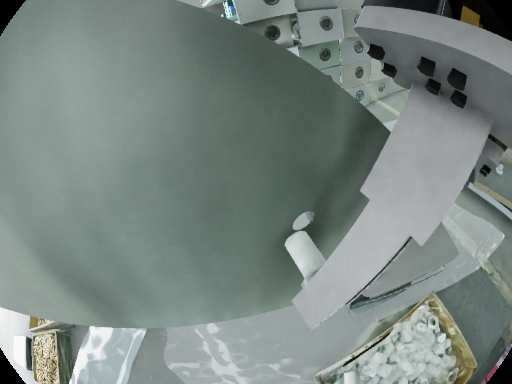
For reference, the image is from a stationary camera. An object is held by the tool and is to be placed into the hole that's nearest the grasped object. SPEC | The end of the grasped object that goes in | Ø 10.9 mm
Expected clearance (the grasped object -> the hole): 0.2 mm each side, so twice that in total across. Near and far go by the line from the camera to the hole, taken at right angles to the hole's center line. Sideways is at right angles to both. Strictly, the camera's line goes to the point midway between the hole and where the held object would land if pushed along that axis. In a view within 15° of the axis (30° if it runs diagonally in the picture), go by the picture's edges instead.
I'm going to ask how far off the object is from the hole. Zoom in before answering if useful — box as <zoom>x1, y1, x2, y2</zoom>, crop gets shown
<zoom>220, 190, 320, 290</zoom>
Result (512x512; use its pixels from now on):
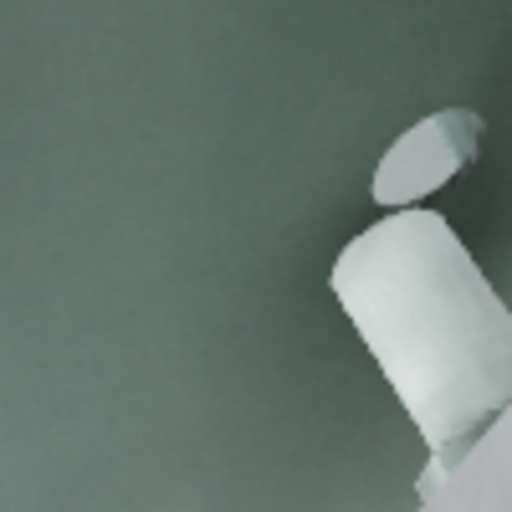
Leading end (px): (383, 246)
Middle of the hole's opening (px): (429, 161)
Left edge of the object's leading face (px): (330, 282)
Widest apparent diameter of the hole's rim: 135 px
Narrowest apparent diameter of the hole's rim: 72 px
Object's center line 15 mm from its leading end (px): (476, 388)
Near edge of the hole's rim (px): (407, 129)
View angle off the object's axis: 68°
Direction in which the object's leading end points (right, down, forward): [-0.41, -0.66, 0.63]
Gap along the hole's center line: 2.0 mm
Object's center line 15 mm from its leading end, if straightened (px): (479, 376)
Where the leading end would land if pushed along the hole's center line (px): (372, 231)
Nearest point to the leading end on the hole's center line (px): (442, 176)

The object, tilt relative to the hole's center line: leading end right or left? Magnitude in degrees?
Right, 3°

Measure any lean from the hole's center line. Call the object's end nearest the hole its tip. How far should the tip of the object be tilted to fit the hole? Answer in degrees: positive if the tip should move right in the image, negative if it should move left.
-3°

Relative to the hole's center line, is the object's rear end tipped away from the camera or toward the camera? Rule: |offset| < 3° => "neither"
Away

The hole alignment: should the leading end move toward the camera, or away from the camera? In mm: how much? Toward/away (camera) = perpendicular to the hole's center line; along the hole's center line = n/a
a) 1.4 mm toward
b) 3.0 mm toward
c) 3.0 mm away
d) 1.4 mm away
b

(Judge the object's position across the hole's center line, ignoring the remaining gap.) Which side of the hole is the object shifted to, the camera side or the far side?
The far side, 3.0 mm.

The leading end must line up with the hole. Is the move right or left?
Right

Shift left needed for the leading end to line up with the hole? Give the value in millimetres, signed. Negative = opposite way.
-7.5
